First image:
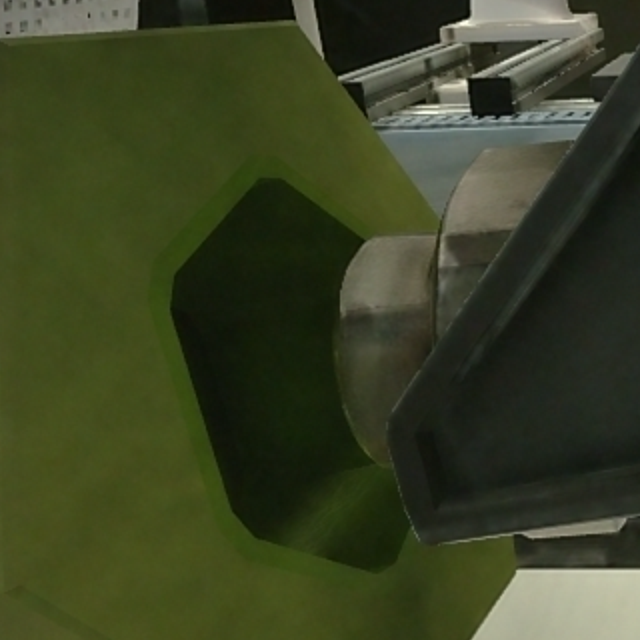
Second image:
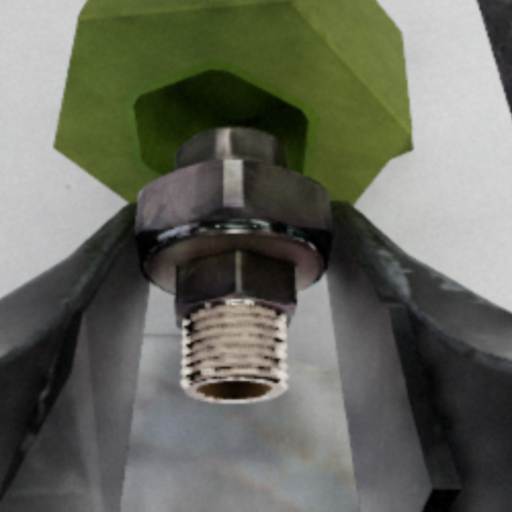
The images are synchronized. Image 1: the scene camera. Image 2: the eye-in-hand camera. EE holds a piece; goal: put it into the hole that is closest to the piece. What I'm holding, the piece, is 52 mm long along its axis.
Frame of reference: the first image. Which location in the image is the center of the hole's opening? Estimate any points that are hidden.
(329, 376)

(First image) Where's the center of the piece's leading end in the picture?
(382, 358)

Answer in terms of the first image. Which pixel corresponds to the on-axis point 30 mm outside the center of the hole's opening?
(574, 313)

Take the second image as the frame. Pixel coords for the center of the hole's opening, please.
(220, 142)

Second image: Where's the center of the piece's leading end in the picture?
(233, 156)

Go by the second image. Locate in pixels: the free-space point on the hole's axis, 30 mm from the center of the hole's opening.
(199, 246)

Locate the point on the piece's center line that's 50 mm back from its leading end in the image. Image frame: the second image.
(234, 382)

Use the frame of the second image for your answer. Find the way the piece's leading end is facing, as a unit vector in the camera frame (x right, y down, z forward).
[-0.01, -0.79, 0.62]

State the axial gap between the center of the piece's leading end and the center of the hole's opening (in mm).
4.6 mm

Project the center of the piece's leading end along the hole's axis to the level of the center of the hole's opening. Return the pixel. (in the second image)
(236, 142)

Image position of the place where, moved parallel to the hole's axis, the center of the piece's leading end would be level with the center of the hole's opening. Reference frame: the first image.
(347, 367)

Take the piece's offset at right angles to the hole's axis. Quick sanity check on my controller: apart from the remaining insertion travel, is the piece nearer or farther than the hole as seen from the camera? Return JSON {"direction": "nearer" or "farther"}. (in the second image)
{"direction": "nearer"}

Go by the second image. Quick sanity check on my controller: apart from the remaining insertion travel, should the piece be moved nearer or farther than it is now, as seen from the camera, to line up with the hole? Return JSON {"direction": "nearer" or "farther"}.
{"direction": "farther"}

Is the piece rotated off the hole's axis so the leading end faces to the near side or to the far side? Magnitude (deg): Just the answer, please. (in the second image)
near side, 8°

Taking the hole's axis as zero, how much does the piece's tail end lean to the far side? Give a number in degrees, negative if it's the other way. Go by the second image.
+8

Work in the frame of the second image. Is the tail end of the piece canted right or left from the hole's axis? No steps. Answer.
right

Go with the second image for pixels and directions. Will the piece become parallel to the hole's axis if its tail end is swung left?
yes

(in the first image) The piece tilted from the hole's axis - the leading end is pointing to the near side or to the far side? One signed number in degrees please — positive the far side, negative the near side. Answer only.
-8
